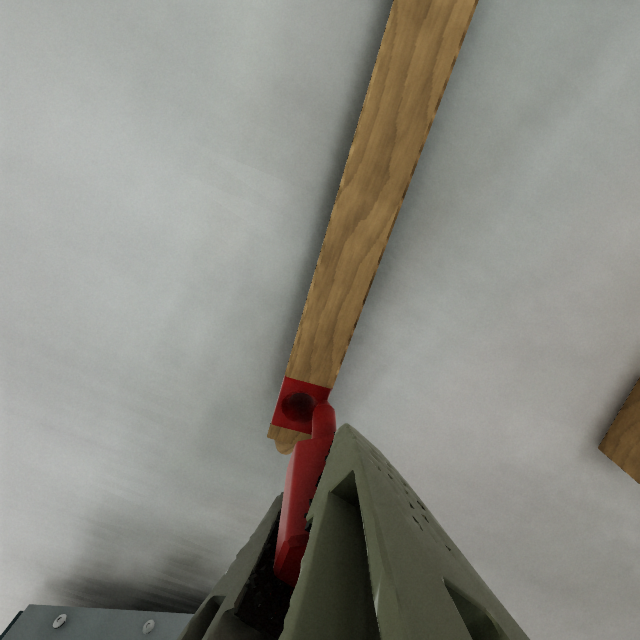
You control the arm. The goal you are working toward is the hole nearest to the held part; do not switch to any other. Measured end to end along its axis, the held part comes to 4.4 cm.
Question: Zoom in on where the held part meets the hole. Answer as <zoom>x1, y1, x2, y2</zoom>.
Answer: <zoom>240, 360, 400, 520</zoom>
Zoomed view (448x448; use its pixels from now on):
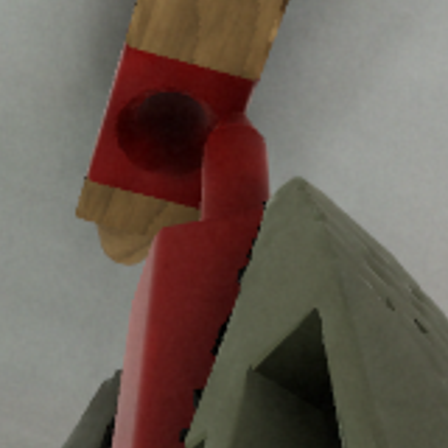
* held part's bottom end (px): (235, 121)
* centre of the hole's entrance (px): (169, 132)
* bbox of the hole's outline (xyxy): [120, 92, 217, 171]
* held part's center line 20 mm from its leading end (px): (237, 263)
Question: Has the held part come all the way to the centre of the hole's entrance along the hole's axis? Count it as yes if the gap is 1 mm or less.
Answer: yes
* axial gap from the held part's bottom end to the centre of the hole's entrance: 0 mm
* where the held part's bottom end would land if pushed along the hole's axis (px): (235, 118)
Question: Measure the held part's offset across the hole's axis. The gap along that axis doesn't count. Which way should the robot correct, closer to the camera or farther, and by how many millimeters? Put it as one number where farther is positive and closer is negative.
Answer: +3 mm
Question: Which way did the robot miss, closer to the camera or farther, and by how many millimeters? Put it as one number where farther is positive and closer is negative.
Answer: -3 mm
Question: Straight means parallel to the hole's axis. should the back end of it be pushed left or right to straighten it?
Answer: left
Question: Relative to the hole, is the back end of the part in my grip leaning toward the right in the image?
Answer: Yes
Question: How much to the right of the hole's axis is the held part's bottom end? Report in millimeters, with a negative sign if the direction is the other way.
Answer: 7
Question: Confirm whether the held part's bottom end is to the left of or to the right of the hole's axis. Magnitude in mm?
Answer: right, 7 mm
